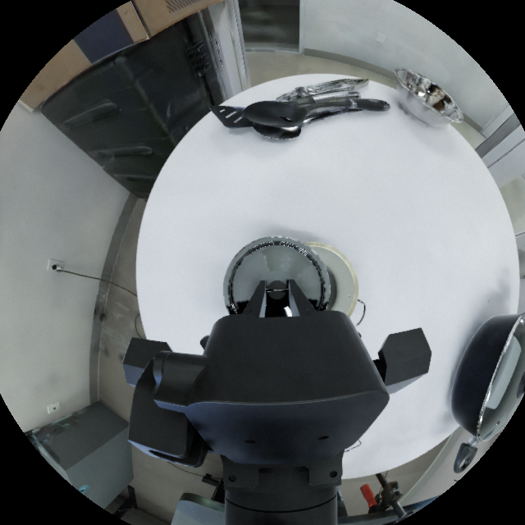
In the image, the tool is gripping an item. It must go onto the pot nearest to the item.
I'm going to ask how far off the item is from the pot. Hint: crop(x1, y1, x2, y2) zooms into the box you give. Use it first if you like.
crop(100, 140, 390, 430)
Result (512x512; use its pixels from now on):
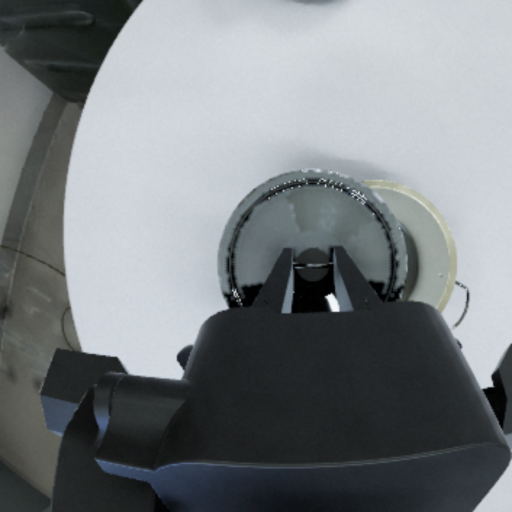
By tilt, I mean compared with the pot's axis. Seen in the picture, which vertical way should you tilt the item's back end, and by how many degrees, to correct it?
Up, 3°
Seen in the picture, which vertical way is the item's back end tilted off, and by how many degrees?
Down, 3°
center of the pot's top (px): x=377, y=264
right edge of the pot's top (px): x=458, y=261
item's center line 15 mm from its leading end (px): x=313, y=265
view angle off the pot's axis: 10°
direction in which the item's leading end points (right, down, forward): [0.05, 0.09, 0.99]
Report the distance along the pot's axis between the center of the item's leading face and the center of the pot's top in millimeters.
Hard to tell when looking along the axis: roughly 9 to 30 mm. A side view would settle it.
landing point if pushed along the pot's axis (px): x=312, y=264
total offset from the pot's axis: 36.5 mm
